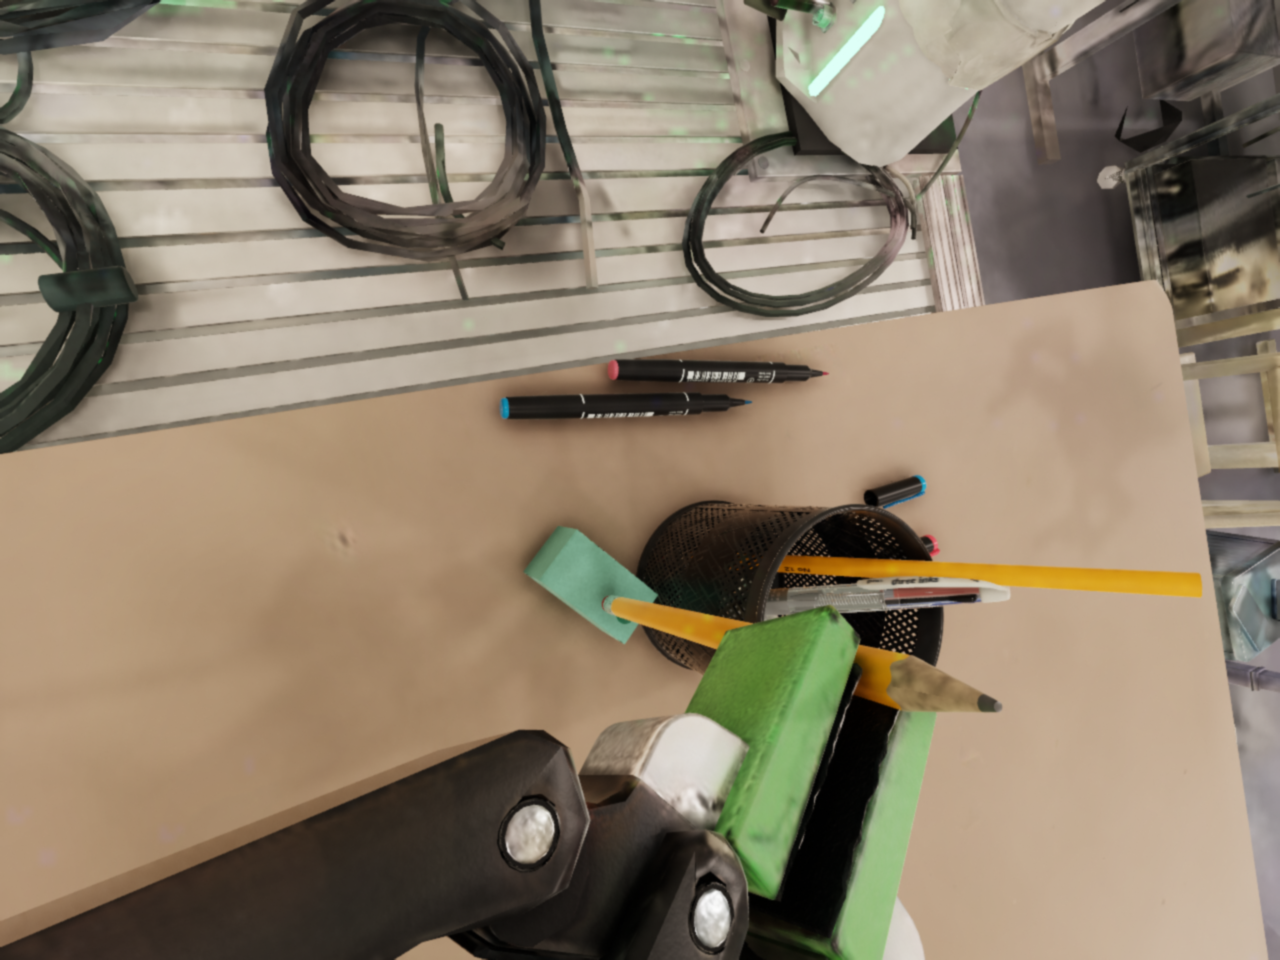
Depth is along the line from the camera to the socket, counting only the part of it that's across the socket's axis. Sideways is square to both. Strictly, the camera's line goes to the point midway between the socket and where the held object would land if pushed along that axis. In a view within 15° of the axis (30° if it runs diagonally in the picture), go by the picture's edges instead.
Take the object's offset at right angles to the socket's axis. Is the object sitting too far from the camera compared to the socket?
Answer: No
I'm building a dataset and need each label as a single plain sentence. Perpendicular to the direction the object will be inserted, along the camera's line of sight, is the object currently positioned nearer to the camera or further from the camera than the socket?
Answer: It is positioned nearer to the camera.
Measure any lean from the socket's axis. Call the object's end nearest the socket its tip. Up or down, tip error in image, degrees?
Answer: Down 3°
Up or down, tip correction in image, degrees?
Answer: Up 3°
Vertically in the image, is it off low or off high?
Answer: High
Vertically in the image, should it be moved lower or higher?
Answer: Lower
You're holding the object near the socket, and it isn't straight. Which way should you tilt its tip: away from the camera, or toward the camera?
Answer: toward
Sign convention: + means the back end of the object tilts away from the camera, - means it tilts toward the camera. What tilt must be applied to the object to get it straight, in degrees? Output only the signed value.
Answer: +9
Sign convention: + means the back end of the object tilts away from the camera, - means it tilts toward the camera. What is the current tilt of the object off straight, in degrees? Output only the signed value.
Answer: -9
